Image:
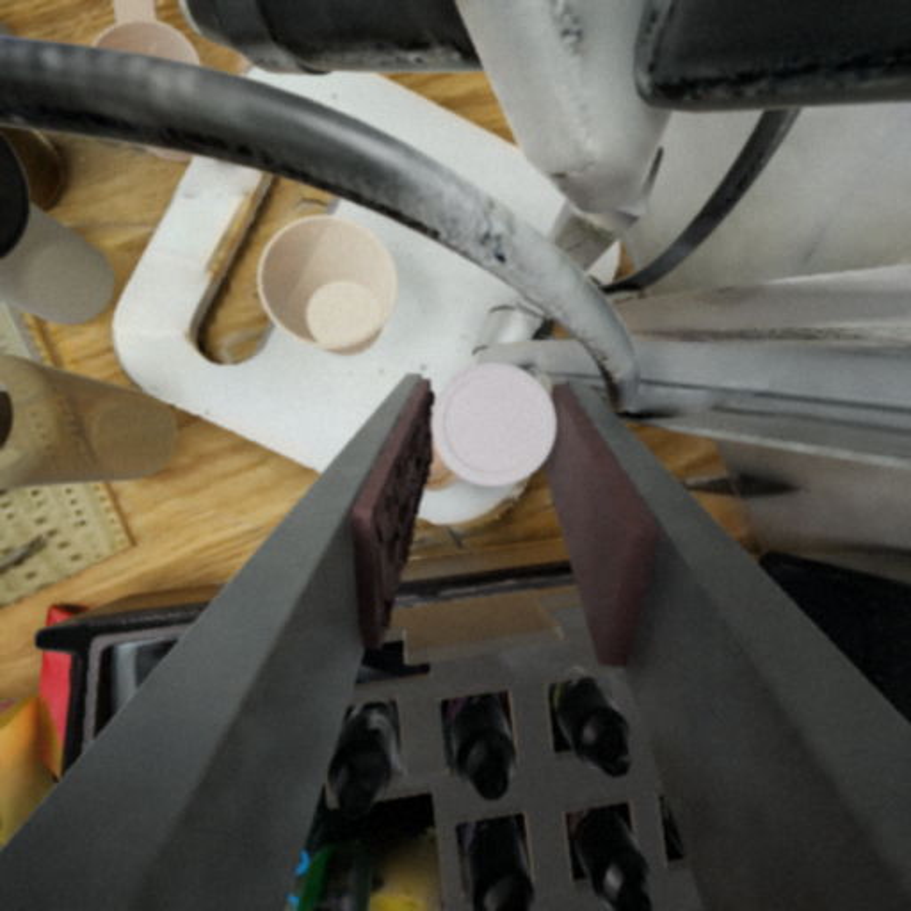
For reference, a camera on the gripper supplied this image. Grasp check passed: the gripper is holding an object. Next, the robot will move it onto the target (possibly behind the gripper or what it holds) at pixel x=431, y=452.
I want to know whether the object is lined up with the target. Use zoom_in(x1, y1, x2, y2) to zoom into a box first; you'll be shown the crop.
zoom_in(330, 330, 590, 590)
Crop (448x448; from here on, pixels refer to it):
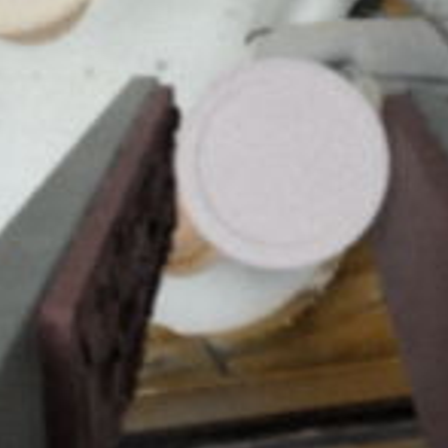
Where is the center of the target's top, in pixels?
(175, 211)
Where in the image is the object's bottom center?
(279, 168)
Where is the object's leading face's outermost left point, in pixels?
(177, 170)
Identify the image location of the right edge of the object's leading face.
(382, 167)
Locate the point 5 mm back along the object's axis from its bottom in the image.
(281, 161)
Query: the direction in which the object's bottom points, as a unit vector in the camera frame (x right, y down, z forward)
[0.03, 0.09, 1.00]
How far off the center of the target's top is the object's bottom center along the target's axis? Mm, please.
Hard to tell when looking along the axis: probably 30 to 43 mm. A look from the side would help.
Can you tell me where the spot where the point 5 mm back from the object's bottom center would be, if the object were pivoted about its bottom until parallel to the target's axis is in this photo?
(287, 164)
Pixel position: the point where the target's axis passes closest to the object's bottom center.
(184, 200)
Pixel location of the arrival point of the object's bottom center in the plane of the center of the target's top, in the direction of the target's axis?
(243, 188)
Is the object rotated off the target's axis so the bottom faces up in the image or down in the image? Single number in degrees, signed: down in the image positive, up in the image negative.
3.7
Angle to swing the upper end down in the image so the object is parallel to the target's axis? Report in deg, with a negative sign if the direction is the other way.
3.7
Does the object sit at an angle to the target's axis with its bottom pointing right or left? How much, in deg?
Right, 6.9 deg
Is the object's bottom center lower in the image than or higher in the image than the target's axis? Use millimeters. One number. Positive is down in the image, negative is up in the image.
-4
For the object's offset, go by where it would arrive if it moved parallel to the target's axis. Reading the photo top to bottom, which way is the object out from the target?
Toward the top
